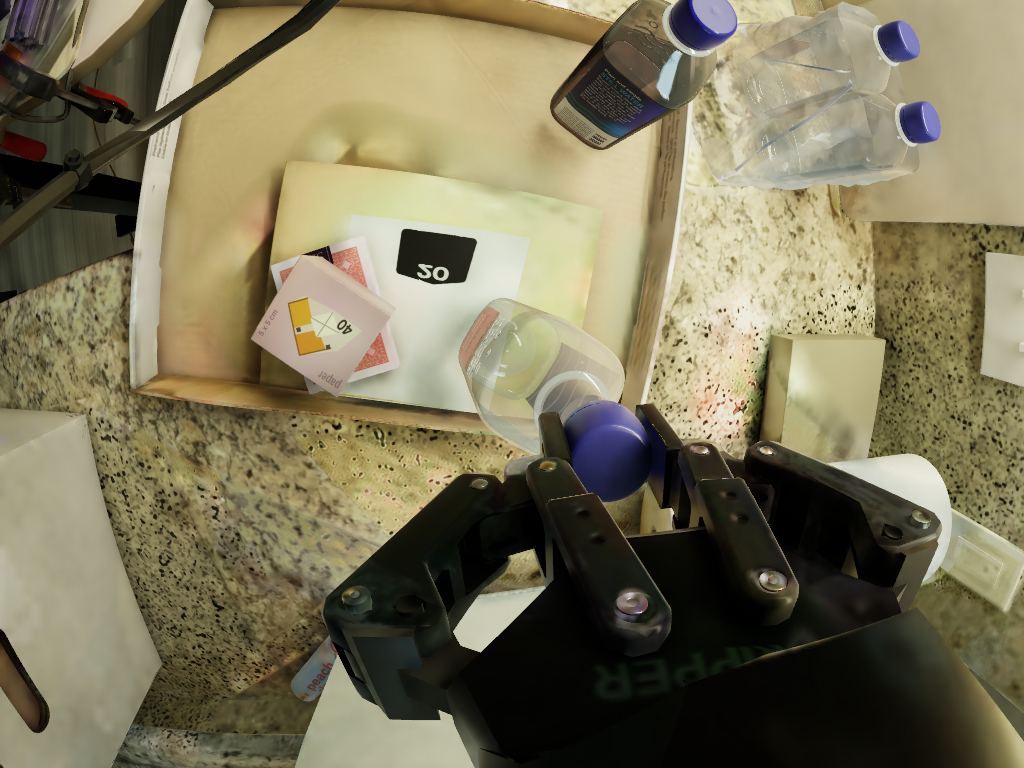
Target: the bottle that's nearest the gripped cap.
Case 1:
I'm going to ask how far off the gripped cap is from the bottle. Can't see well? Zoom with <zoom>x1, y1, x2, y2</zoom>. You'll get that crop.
<zoom>520, 380, 650, 510</zoom>
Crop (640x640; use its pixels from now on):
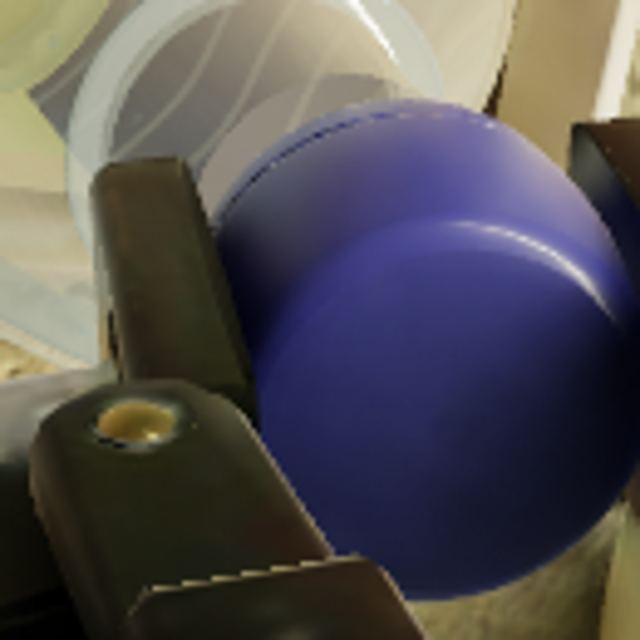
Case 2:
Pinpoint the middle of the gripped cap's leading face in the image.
(388, 282)
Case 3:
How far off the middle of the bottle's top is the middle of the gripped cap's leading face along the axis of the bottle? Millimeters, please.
10 mm
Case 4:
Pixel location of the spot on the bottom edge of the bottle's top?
(327, 363)
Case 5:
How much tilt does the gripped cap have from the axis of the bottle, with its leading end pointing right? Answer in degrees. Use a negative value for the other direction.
10
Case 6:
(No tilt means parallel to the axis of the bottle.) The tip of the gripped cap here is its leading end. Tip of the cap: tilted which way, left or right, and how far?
10° to the right
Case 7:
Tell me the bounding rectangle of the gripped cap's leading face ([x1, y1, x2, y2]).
[187, 92, 582, 458]
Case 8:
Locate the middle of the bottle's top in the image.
(335, 221)
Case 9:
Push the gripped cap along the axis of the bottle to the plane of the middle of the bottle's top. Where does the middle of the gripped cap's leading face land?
(343, 238)
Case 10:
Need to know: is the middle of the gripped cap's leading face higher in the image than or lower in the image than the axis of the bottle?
lower
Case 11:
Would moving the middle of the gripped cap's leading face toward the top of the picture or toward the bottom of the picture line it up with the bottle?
up
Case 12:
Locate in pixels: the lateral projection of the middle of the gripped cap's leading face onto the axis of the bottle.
(379, 264)
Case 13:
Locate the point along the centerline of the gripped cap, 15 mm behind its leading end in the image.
(427, 378)
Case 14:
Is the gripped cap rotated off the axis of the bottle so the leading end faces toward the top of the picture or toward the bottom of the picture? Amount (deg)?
up, 5°
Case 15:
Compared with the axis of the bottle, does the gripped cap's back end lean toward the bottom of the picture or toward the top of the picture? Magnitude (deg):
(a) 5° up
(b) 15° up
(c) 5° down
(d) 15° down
c
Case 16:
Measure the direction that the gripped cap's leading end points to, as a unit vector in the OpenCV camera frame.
[-0.01, -0.33, 0.95]
